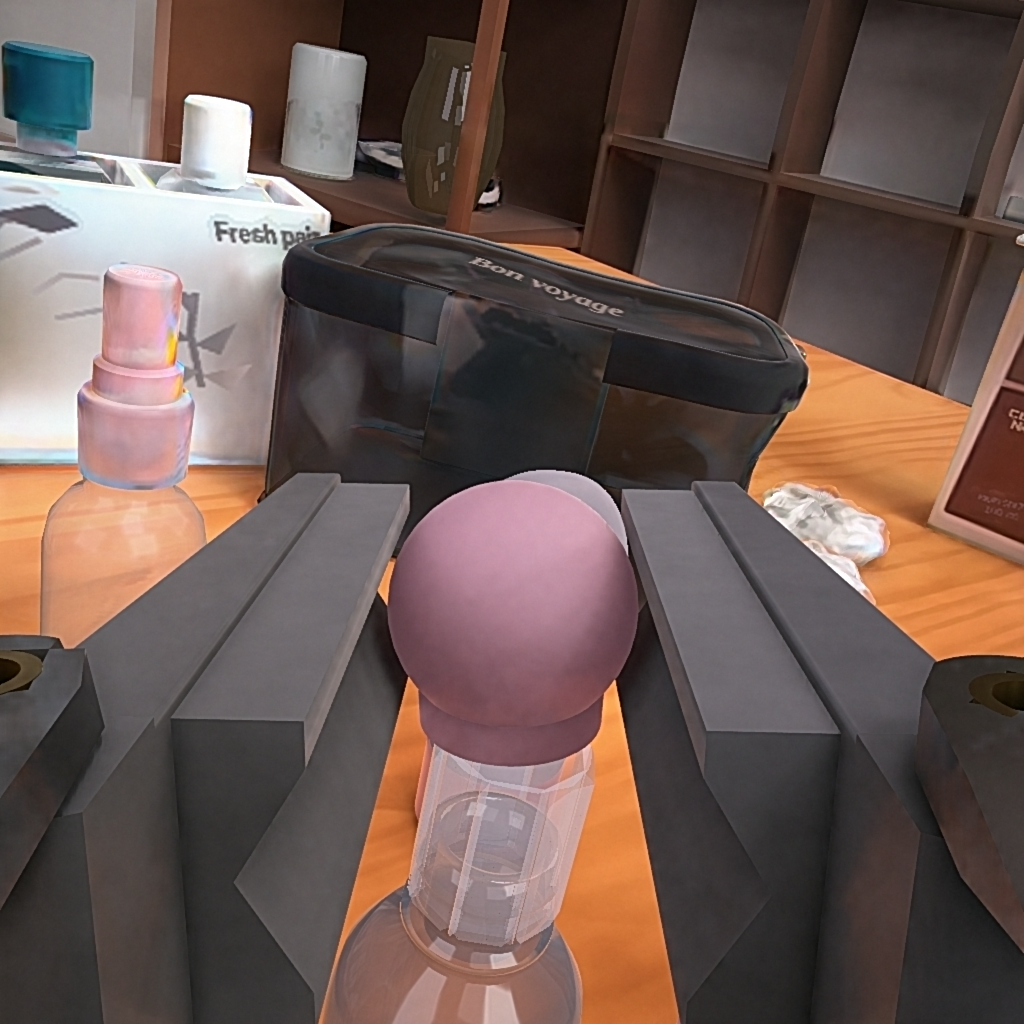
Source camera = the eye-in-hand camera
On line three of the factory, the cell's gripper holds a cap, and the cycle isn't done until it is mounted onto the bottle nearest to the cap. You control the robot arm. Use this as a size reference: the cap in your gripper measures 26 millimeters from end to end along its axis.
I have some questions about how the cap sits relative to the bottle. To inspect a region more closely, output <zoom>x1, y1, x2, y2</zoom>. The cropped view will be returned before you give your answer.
<zoom>280, 340, 790, 850</zoom>
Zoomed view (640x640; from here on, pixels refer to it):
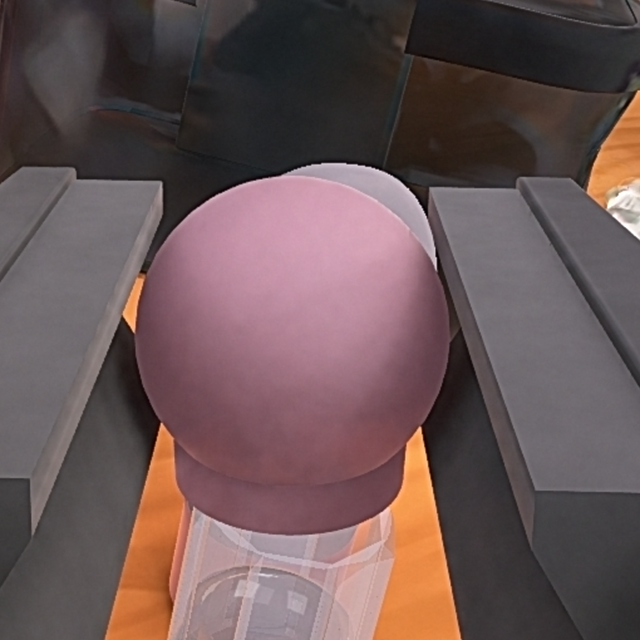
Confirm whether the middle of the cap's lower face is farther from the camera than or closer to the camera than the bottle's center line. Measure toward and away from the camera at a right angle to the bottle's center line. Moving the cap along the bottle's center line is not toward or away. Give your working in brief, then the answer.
Leading end at (289, 472), bottle at (297, 504)
Gap along the axis ≈ 4.8 mm
Pushed straight on, it lands at (278, 519)
Its miss has a component of 18.8 px closer to the camera
Scale that way ≈ 6.83 px/mm
Offset = 18.8 / 6.83 = 2.8 mm
Answer: closer
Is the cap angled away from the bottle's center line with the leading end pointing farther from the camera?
no
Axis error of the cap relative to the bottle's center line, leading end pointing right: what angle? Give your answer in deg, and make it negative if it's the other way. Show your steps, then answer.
Leading end at (289, 472)
20 mm back along its center line: (294, 252)
If it were straight, that would be at (337, 262)
The difference has a component of 45.1 px left
At about 12.69 px/mm, that's 45.1 / 12.69 = 3.6 mm
Its top leans asin(3.6 / 20) = 10° that way, so its leading end points right
Answer: 10
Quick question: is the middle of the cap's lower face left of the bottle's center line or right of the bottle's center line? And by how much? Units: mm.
1.3 mm left
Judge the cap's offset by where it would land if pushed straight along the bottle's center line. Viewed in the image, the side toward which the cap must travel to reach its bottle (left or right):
Right
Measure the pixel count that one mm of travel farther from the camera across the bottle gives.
6.7
